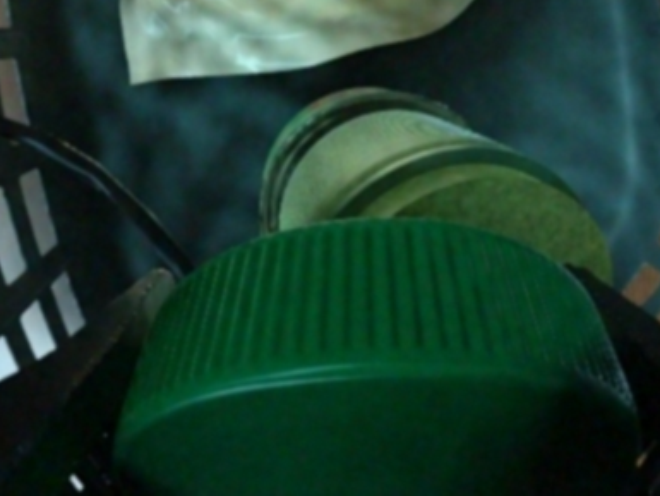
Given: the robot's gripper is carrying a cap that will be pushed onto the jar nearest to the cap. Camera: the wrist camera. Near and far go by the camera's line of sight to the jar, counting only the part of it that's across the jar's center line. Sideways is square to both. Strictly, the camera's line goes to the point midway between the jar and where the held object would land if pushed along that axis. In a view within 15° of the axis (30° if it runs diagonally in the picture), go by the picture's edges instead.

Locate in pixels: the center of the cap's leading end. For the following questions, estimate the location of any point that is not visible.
[375, 394]
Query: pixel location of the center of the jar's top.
[480, 331]
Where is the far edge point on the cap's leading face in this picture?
[452, 478]
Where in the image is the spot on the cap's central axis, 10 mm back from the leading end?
[377, 452]
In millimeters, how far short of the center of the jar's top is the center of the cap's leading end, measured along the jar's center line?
18 mm
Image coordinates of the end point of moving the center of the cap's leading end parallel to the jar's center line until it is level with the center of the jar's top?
[355, 336]
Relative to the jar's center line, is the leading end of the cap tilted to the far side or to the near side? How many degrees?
13° to the near side
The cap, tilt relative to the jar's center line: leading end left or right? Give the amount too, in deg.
16° right
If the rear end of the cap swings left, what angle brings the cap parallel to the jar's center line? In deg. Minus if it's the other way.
-16
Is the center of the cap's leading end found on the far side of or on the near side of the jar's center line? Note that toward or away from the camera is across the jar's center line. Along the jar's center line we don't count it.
near side
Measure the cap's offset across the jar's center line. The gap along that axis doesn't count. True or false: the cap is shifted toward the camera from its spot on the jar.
True
